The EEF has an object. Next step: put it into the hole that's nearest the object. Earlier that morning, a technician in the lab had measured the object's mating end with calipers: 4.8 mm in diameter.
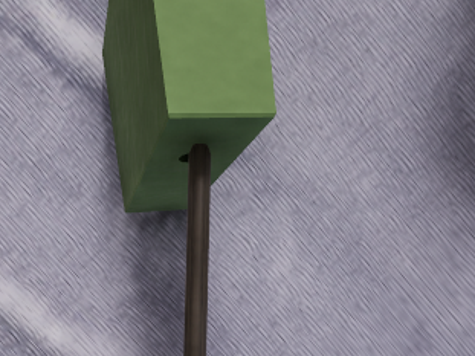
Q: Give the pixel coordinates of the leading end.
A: [200, 146]
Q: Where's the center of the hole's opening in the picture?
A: [192, 157]
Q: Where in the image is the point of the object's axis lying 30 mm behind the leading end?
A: [196, 300]
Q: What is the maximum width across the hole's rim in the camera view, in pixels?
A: 28 px
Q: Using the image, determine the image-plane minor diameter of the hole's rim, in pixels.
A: 9 px
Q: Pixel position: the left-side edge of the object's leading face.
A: [188, 145]
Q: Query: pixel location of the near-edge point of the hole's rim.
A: [191, 152]
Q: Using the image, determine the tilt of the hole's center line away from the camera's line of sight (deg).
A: 72°
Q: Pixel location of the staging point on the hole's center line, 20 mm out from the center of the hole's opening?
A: [204, 253]
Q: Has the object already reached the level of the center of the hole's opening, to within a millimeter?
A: yes
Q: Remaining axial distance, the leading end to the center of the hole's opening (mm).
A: 0.6 mm
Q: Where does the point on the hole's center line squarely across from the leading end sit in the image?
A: [192, 160]
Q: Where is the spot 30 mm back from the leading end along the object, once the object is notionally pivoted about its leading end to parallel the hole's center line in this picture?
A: [219, 299]
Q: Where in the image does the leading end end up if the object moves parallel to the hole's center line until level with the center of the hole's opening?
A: [199, 142]
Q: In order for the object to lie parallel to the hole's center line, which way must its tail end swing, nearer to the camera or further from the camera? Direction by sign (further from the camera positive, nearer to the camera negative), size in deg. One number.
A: -1
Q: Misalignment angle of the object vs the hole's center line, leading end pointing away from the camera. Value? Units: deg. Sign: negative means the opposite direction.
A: -1
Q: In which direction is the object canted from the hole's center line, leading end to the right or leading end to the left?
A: right
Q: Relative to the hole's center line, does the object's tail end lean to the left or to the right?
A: left
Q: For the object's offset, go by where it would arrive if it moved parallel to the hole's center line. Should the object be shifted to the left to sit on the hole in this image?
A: Yes
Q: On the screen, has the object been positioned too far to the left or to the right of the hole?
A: It has been positioned too far to the right.
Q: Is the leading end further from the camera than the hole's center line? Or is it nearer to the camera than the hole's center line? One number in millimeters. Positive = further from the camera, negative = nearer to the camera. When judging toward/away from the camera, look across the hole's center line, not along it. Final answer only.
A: -8.0
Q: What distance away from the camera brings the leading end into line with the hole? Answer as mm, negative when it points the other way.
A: 8.0
